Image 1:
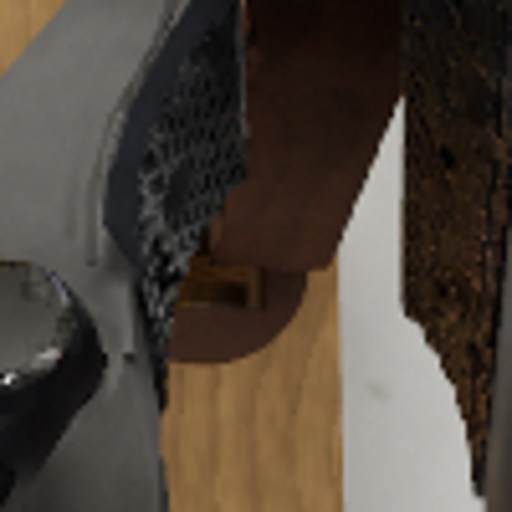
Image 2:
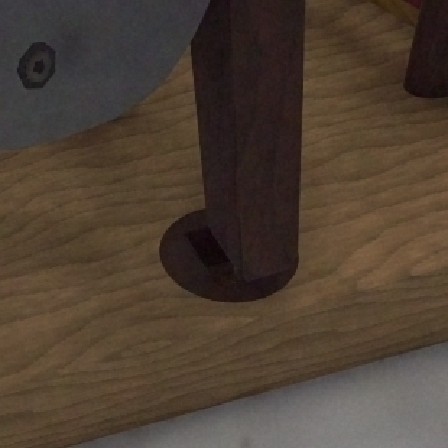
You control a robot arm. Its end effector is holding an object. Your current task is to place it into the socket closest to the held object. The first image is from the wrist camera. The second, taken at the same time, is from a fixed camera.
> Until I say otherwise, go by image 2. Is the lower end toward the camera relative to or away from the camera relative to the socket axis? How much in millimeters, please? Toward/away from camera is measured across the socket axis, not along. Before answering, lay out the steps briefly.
Image 2: lower end at [250, 253], socket at [226, 251]
Image 1: lower end at [268, 235], socket at [203, 260]
Let g be the gap along the axis, d the offset away from image 2's camera, and s the offset to the right in image 2
s ≈ 4.7 mm
In image 2 it looks -0.2 mm out along the axis: 0.68 g + 0.73 d - 0.02 s = -0.2
In image 1 it looks 7.8 mm across the axis (right is positive): -0.93 d + 0.37 s = 7.8
Solving: g = 6.8 mm, d = -6.5 mm
=> 6.5 mm toward

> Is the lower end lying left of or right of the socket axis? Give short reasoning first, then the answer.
Lower end at [250, 253], socket at [226, 251]
Gap along the axis ≈ 6.8 mm
Pushed straight in, it lands at [249, 276]
Its miss has a component of 23.9 px right
Scale that way ≈ 5.13 px/mm
Offset = 23.9 / 5.13 = 4.7 mm
=> Right

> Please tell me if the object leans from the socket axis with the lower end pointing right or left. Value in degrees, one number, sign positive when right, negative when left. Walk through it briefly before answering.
Lower end at [250, 253]
50 mm back along its center line: [242, 33]
If it were straight, that would be at [263, 26]
The difference has a component of 20.2 px left
At about 7.19 px/mm, that's 20.2 / 7.19 = 2.8 mm
Its top leans asin(2.8 / 50) = 3° that way, so its lower end points right
=> 3

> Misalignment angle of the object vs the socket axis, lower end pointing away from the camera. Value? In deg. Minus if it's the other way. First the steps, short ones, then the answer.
Lower end at [250, 253]
50 mm back along its center line: [242, 33]
If it were straight, that would be at [263, 26]
The difference has a component of 5.0 px toward the camera
At about 3.24 px/mm, that's 5.0 / 3.24 = 1.5 mm
Its top leans asin(1.5 / 50) = 2° that way, so its lower end points away from the camera
=> 2
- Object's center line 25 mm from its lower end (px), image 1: [287, 168]
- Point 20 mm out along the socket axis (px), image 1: [211, 201]
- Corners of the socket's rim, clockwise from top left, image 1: [144, 215], [264, 220], [263, 306], [139, 302]
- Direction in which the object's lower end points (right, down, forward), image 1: [-0.12, 0.45, 0.89]
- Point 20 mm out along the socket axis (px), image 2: [228, 180]
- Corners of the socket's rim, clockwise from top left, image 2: [185, 233], [236, 219], [272, 269], [216, 285]
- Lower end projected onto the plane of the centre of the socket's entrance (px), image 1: [263, 254]
